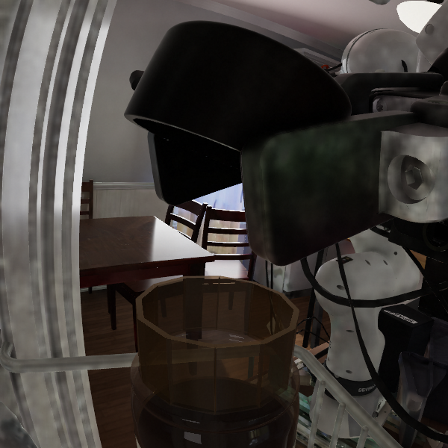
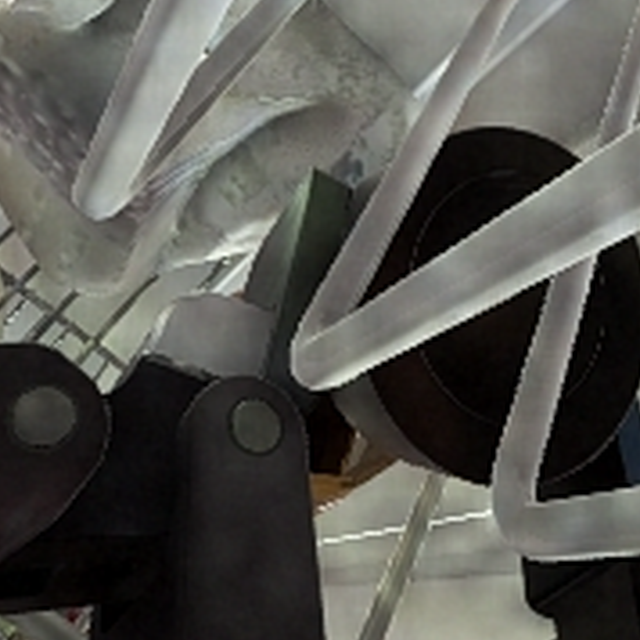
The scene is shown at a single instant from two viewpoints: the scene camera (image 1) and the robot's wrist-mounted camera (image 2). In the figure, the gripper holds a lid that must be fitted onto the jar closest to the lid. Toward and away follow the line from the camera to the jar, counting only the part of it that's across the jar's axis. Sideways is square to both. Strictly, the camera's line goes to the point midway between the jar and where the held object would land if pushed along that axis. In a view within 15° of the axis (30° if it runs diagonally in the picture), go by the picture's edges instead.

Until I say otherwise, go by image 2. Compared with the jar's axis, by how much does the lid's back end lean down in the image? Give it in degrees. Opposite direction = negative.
+11
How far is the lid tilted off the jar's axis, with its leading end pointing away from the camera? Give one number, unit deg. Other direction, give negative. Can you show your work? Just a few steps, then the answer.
Leading end at [448, 299]
10 mm back along its center line: [482, 297]
If it were straight, that would be at [487, 277]
The difference has a component of 11.3 px closer to the camera
At about 5.48 px/mm, that's 11.3 / 5.48 = 2.1 mm
Its back end leans asin(2.1 / 10) = 12° that way, so its leading end points farther from the camera
So: +12
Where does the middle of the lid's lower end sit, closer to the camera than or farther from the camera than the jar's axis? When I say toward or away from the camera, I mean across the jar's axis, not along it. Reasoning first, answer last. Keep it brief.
Image 2: leading end at [448, 299], jar at [333, 363]
Image 1: leading end at [220, 154], jar at [218, 304]
Let g be the gap along the axis, d the offset away from image 2's camera, and s the offset downward in image 2
s ≈ 0.6 mm
In image 2 it looks 19.0 mm out along the axis: 0.48 g + 0.88 d = 19.0
In image 1 it looks 30.6 mm out along the axis: 0.91 g + 0.09 d + 0.4 s = 30.6
Solving: g = 33.0 mm, d = 3.6 mm
So: farther
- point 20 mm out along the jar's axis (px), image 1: [226, 217]
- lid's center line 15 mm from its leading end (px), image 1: [249, 90]
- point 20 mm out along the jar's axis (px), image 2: [388, 331]
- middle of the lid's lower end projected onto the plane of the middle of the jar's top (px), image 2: [350, 357]
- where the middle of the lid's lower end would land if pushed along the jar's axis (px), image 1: [204, 301]
